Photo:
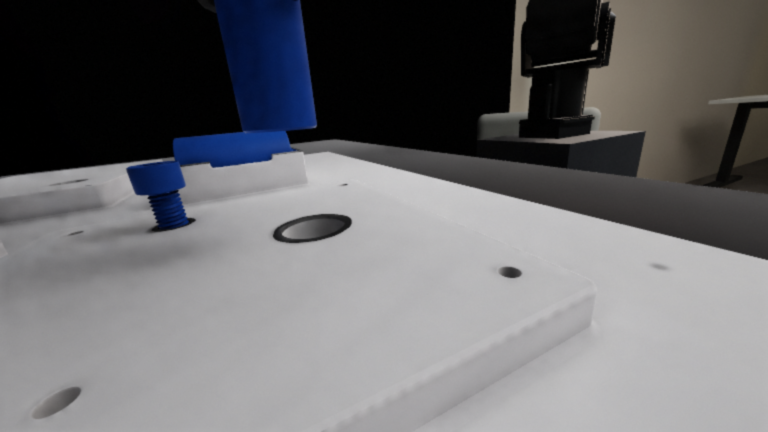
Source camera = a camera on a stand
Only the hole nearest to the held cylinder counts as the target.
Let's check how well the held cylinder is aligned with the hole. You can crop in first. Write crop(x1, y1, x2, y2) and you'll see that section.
crop(100, 0, 470, 370)
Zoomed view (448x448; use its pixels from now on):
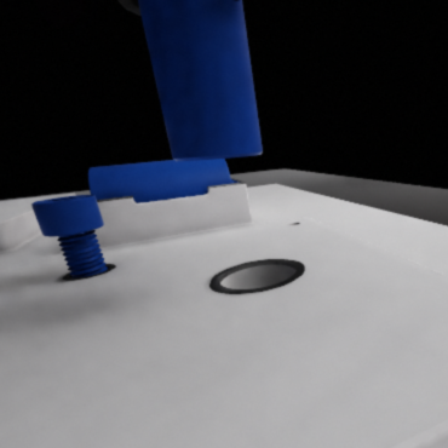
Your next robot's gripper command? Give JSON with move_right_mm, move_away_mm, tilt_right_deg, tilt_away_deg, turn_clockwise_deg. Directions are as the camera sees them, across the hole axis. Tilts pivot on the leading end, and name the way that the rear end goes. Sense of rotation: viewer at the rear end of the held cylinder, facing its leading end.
{"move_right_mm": 3.5, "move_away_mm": 4.4, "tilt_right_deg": -1, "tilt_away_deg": 1, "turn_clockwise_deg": 0}
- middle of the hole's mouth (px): (258, 274)
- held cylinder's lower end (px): (219, 157)
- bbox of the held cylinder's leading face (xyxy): [173, 154, 262, 161]
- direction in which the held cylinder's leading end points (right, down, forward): [0.07, 0.94, 0.33]
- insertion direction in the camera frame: [0.08, 0.94, 0.33]
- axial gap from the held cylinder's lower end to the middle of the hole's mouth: 25.9 mm
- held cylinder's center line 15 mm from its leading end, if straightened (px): (202, 68)
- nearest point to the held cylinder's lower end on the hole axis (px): (238, 155)
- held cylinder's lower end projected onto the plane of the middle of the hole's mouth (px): (243, 283)
